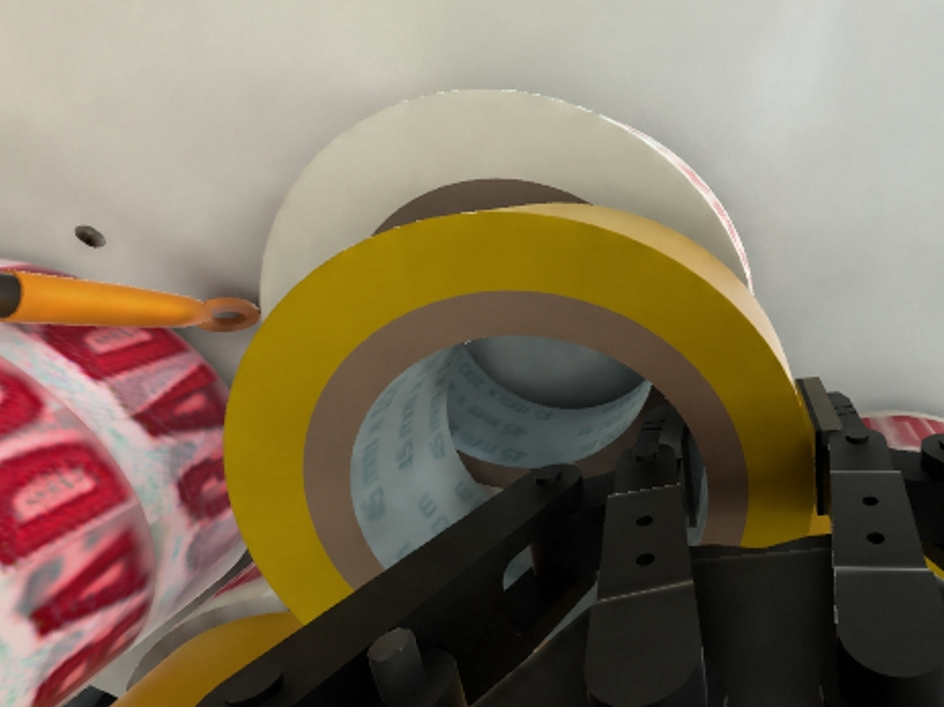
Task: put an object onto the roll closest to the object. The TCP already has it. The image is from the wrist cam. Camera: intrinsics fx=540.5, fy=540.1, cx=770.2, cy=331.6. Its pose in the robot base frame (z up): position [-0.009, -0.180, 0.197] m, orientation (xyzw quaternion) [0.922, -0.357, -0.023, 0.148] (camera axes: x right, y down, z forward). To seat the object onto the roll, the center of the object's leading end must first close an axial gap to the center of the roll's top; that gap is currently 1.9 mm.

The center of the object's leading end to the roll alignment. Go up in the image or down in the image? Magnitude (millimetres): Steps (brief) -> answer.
Leading end at [582, 420], roll at [519, 348]
Gap along the axis ≈ 1.9 mm
Pushed straight on, it lands at [584, 417]
Its miss has a component of 71.3 px down in the image
Scale that way ≈ 3.14 px/mm
Offset = 71.3 / 3.14 = 22.7 mm
Answer: Up, 22.7 mm

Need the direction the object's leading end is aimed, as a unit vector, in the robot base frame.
[-0.02, -0.01, -1.00]

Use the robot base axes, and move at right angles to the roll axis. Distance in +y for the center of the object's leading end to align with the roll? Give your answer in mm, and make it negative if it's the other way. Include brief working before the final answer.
Move right ≈ -16.4 mm, along [0.74, -0.67, 0.00]
Move down in the image ≈ -22.7 mm, along [-0.67, -0.74, 0.00]
y: -16.4 × -0.67 + -22.7 × -0.74 = 27.8 mm
Answer: +27.8

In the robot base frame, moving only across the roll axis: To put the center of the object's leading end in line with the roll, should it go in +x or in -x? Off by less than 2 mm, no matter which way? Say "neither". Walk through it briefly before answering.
Move right ≈ -16.4 mm, along [0.74, -0.67, 0.00]
Move down in the image ≈ -22.7 mm, along [-0.67, -0.74, 0.00]
x: -16.4 × 0.74 + -22.7 × -0.67 = 3.1 mm
Answer: +x

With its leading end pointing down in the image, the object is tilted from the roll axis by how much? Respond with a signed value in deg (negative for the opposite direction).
+1

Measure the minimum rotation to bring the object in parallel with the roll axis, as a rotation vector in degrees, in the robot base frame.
[0, -1, 0]
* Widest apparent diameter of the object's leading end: 442 px
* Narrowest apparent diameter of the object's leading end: 389 px
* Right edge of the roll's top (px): [759, 343]
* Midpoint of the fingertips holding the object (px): [750, 422]
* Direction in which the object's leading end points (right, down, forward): [-0.08, -0.27, 0.96]
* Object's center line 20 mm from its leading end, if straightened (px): [562, 454]
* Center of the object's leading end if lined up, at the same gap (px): [516, 350]
